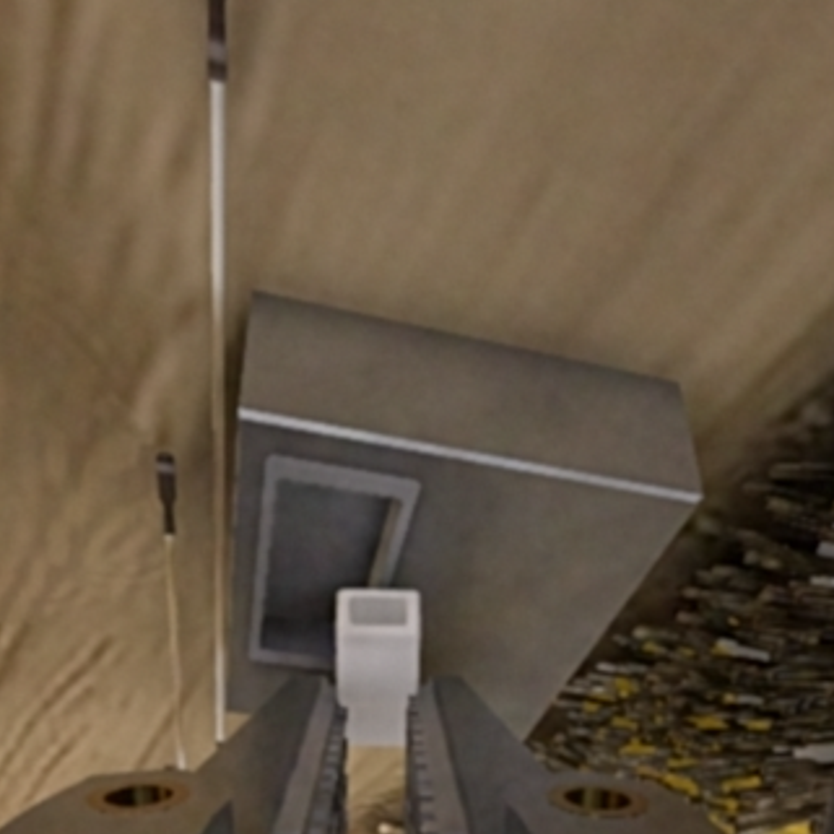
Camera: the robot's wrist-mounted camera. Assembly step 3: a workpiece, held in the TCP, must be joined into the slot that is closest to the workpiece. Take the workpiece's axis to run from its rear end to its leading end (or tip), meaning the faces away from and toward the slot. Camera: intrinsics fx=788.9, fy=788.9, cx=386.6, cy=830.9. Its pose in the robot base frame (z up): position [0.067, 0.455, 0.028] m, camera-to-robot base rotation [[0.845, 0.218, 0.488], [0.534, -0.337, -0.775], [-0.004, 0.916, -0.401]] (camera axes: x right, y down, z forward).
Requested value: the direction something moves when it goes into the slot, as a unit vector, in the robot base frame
[0.00, 0.00, -1.00]

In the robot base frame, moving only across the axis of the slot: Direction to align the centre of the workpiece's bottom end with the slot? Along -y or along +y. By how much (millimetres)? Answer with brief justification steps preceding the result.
Move right ≈ -7.6 mm, along [0.88, 0.48, 0.00]
Move to the far side ≈ -10.0 mm, along [0.48, -0.88, 0.00]
y: -7.6 × 0.48 + -10.0 × -0.88 = 5.2 mm
=> +y, 5.2 mm

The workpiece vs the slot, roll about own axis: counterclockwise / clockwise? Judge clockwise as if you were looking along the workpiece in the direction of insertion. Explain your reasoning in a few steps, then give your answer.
Across its leading end, its midline runs from (342,654) to (414,656)
Matched to the slot, that would run from (342,650) to (413,660)
So it's rolled about 11° counterclockwise
=> Counterclockwise

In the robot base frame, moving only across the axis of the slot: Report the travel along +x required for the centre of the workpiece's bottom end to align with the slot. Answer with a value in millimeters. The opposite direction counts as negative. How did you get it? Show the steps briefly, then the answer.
Move right ≈ -7.6 mm, along [0.88, 0.48, 0.00]
Move to the far side ≈ -10.0 mm, along [0.48, -0.88, 0.00]
x: -7.6 × 0.88 + -10.0 × 0.48 = -11.5 mm
=> -11.5

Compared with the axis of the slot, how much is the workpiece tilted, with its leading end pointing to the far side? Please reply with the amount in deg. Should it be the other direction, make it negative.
0

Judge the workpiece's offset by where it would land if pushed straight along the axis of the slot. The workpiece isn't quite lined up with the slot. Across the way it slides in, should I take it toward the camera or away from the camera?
toward

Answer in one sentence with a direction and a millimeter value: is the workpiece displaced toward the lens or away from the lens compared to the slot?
It is displaced 10.0 mm away from the lens.

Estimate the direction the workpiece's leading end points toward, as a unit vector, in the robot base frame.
[0.01, -0.01, -1.00]

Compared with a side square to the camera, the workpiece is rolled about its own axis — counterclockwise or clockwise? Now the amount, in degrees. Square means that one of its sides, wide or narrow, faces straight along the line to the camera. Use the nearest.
0 deg

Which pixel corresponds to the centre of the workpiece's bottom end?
(378,655)

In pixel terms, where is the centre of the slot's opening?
(322,583)

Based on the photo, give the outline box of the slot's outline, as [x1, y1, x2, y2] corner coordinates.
[258, 476, 404, 662]

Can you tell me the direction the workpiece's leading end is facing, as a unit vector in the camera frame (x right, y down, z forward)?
[0.01, -0.91, 0.41]

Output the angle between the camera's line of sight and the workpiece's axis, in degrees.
53 deg

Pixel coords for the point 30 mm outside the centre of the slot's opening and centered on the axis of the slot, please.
(312,795)

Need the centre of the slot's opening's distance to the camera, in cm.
10.6 cm

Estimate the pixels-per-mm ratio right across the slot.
7.9

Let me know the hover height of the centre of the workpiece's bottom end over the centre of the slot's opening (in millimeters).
3.4 mm

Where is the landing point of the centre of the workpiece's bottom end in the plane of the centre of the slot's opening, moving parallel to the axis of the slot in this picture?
(378,635)

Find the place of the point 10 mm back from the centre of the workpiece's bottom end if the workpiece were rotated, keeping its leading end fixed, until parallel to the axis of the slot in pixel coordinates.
(377,717)

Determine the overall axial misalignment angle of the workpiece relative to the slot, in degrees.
0 deg
